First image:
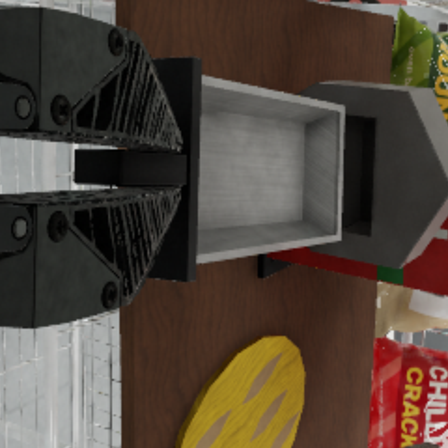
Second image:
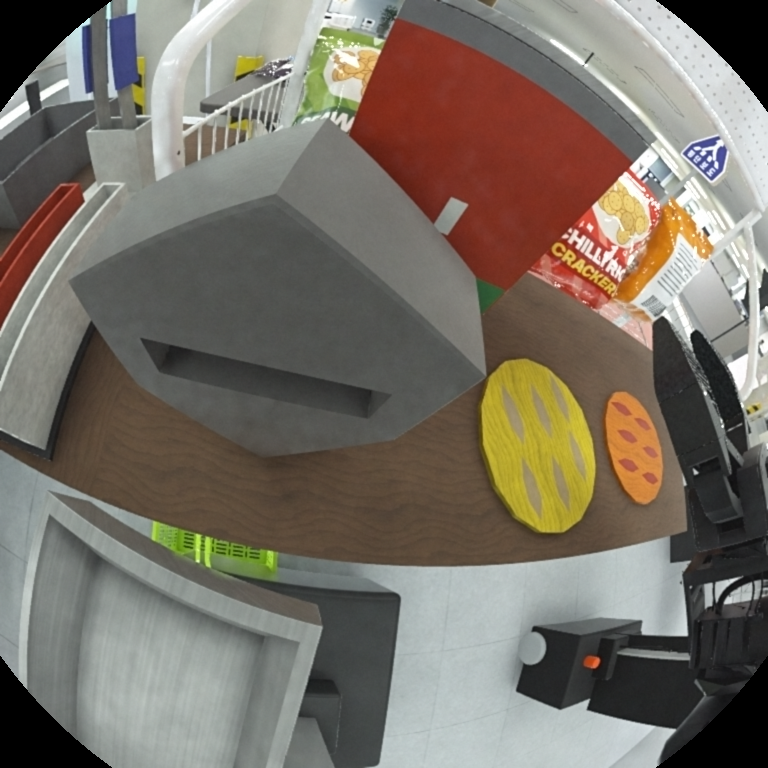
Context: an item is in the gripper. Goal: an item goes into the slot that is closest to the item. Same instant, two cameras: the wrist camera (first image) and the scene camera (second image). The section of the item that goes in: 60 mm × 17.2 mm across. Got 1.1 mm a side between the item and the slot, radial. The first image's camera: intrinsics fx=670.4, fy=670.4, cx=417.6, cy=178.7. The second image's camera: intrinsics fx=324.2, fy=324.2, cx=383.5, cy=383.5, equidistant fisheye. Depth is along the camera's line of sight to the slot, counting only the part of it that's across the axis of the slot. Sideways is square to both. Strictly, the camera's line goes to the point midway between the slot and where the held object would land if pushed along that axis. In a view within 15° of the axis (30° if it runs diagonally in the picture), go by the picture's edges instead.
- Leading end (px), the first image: [326, 172]
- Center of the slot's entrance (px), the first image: [356, 176]
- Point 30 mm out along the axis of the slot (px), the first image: [326, 186]
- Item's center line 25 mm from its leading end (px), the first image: [295, 172]
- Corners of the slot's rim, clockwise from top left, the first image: [342, 114], [376, 118], [370, 236], [338, 230]
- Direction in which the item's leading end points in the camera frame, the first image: [0.38, 0.00, 0.92]
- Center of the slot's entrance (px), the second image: [260, 382]
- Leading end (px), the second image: [174, 560]
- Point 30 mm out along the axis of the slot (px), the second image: [235, 504]
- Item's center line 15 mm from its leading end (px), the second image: [158, 624]
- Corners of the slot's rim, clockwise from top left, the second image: [139, 337], [392, 394], [368, 418], [159, 372]
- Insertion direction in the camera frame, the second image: [0.07, -0.90, 0.44]
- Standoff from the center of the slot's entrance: 44.3 mm
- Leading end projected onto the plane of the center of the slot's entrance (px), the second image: [218, 358]
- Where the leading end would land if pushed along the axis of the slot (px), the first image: [371, 158]
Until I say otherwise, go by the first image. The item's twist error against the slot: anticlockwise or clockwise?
The twist error is anticlockwise.
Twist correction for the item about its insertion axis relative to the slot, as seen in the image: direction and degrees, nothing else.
clockwise 6°
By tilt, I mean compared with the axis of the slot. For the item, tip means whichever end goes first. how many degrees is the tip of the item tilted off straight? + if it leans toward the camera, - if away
-4°
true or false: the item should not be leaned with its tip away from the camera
true
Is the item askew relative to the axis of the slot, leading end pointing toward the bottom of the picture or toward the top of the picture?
Down
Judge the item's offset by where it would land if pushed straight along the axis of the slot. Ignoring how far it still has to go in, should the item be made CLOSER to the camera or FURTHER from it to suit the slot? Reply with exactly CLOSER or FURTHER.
FURTHER
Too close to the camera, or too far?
Too close.
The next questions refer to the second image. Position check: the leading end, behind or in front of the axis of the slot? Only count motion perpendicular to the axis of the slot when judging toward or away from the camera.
In front
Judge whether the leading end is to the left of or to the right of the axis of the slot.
Left
